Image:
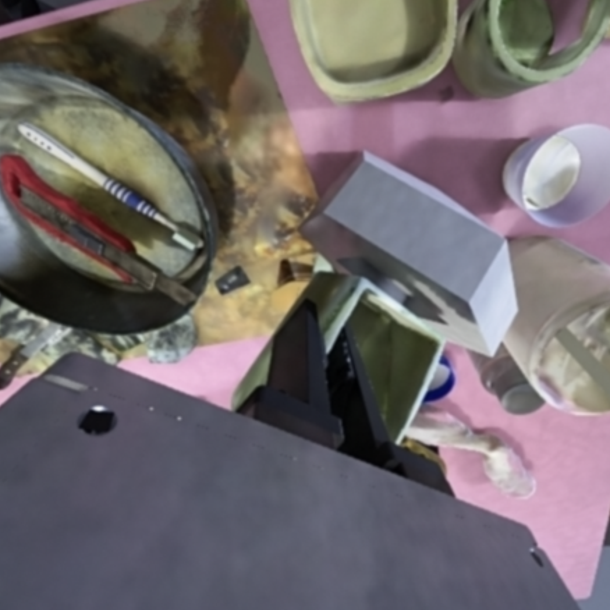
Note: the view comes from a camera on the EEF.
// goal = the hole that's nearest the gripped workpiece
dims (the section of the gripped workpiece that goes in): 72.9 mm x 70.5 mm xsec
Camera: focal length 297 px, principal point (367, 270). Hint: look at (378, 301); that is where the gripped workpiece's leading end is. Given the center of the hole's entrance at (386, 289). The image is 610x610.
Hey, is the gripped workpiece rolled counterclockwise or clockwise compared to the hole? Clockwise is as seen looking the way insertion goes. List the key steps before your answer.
Across its leading end, its midline runs from (336, 270) to (414, 327)
Matched to the hole, that would run from (334, 270) to (417, 328)
So it's rolled about 6° clockwise
Final answer: clockwise
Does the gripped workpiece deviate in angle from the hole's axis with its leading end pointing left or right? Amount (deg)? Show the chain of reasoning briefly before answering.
Leading end at (378, 301)
20 mm back along its center line: (362, 329)
If it were straight, that would be at (360, 327)
The difference has a component of 2.1 px right
At about 1.64 px/mm, that's 2.1 / 1.64 = 1.3 mm
Its rear end leans asin(1.3 / 20) = 4° that way, so its leading end points left
Final answer: left, 4 deg
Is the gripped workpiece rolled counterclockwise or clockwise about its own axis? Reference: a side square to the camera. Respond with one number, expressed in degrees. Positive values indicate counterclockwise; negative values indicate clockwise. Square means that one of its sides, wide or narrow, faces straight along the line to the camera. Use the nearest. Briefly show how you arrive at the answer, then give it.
Across its leading end, its midline runs from (336, 270) to (414, 327)
Square to the camera, that would run from (331, 273) to (426, 329)
So it's rolled about 31° clockwise
Final answer: -31
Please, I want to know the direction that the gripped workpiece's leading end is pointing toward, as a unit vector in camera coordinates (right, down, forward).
[0.51, -0.83, 0.22]
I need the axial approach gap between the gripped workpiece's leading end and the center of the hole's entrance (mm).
15.3 mm
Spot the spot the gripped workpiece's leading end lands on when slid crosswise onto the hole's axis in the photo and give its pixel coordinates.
(375, 306)
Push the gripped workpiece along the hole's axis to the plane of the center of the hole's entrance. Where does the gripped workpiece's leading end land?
(391, 281)
